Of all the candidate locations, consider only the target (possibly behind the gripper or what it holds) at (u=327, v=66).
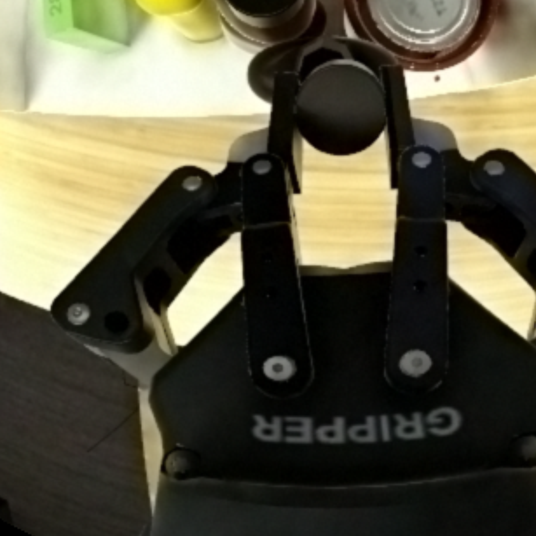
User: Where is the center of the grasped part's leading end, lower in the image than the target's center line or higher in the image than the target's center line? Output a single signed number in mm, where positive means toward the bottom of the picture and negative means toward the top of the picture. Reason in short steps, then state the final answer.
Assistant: Bottom at (341, 100), target at (327, 66)
Gap along the axis ≈ 6.4 mm
Pushed straight on, it lands at (340, 100)
Its miss has a component of 34.1 px toward the bottom of the picture
Scale that way ≈ 2.6 px/mm
Offset = 34.1 / 2.6 = 13.1 mm
Final answer: 13.1
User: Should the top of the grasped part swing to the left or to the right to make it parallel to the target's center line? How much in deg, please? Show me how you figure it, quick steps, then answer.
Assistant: Bottom at (341, 100)
20 mm back along its center line: (341, 106)
If it were straight, that would be at (346, 97)
The difference has a component of 5.1 px to the left
At about 3.11 px/mm, that's 5.1 / 3.11 = 1.6 mm
Its top leans asin(1.6 / 20) = 5° that way, so its bottom points to the right
Final answer: 5° right
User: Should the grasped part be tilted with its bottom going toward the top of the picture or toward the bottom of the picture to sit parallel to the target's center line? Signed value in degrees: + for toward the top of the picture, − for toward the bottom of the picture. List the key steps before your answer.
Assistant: Bottom at (341, 100)
20 mm back along its center line: (341, 106)
If it were straight, that would be at (346, 97)
The difference has a component of 9.0 px toward the bottom of the picture
At about 3.03 px/mm, that's 9.0 / 3.03 = 3.0 mm
Its top leans asin(3.0 / 20) = 9° that way, so its bottom points toward the top of the picture
Final answer: -9
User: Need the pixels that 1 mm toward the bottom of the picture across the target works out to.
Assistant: 2.6
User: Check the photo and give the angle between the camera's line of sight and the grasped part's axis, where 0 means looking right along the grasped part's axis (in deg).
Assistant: 6
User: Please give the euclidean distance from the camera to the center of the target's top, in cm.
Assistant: 18.6 cm
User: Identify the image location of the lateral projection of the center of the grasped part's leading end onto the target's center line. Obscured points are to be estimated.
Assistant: (327, 64)
